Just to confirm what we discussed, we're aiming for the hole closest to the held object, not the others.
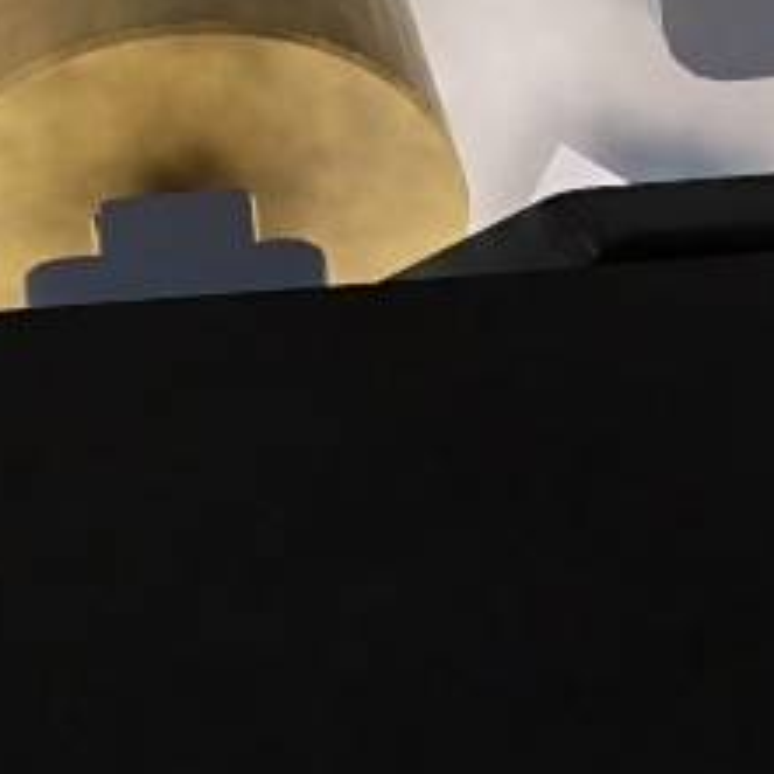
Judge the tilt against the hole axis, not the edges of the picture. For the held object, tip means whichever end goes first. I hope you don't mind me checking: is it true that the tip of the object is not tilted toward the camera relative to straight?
No
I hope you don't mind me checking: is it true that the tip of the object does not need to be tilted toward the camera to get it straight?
Yes
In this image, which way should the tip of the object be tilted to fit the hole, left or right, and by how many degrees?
Left, 5 degrees
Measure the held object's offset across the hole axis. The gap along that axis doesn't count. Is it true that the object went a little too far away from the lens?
No
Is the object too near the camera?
Yes
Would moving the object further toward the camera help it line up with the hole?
No
